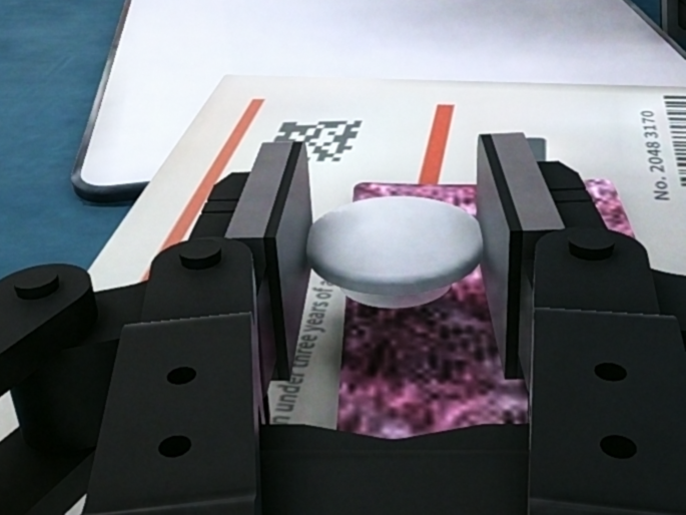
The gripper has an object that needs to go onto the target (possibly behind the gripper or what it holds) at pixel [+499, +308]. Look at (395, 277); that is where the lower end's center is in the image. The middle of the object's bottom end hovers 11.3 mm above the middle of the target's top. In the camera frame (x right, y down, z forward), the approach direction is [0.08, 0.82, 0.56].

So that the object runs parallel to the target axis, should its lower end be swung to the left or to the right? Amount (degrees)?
Left, 0.9°

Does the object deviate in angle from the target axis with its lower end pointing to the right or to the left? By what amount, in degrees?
Right, 0.9°

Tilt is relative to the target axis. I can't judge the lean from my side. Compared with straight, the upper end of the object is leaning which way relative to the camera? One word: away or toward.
away

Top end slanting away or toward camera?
away

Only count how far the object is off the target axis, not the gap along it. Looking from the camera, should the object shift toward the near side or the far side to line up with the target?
Far side

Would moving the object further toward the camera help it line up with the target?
No

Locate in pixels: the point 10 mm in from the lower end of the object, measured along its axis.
(393, 223)

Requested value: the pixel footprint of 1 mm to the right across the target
5.8

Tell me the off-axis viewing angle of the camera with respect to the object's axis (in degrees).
60.0°

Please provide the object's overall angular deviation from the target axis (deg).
8.1°
